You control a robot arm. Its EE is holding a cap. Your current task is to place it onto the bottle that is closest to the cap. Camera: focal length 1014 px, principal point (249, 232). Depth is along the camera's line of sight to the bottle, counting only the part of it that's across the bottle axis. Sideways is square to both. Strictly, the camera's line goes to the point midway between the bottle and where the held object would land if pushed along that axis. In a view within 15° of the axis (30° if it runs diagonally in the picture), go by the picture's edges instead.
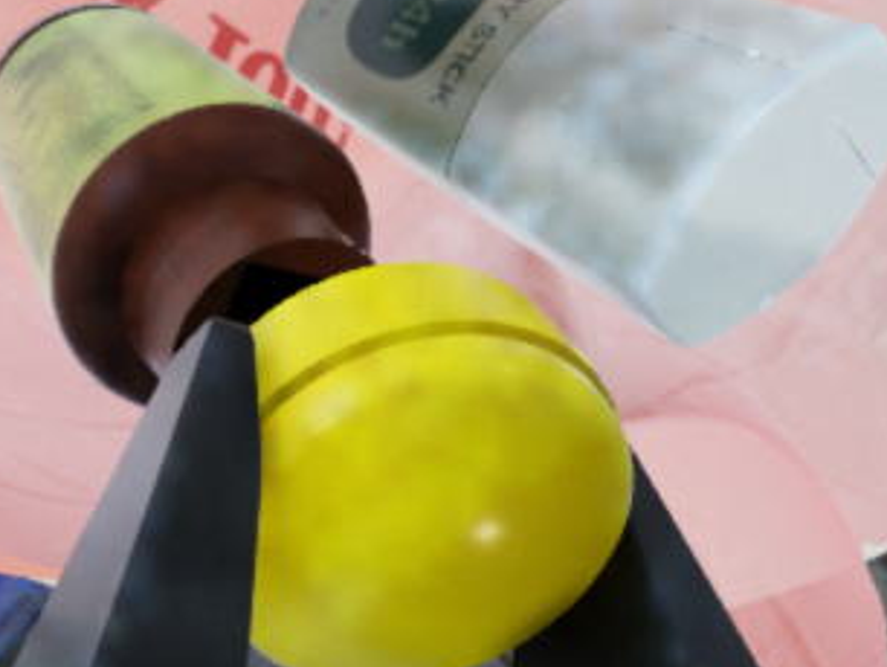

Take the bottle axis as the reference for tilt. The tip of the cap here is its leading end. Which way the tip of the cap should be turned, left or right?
It should be turned to the left.
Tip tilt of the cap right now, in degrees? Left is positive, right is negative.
-10°
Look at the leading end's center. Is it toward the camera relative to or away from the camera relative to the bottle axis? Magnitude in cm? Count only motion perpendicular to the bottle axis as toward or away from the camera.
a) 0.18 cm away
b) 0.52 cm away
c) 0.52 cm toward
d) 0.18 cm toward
c
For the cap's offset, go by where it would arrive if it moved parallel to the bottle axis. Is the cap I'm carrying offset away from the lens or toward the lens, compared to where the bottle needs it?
It's offset toward the lens.
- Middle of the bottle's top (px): (290, 352)
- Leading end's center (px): (382, 433)
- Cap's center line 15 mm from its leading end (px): (434, 543)
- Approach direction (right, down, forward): [-0.35, -0.38, 0.86]
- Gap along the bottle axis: 2.63 cm
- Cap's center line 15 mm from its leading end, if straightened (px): (462, 528)
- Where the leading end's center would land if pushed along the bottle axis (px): (282, 315)
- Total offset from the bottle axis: 0.56 cm
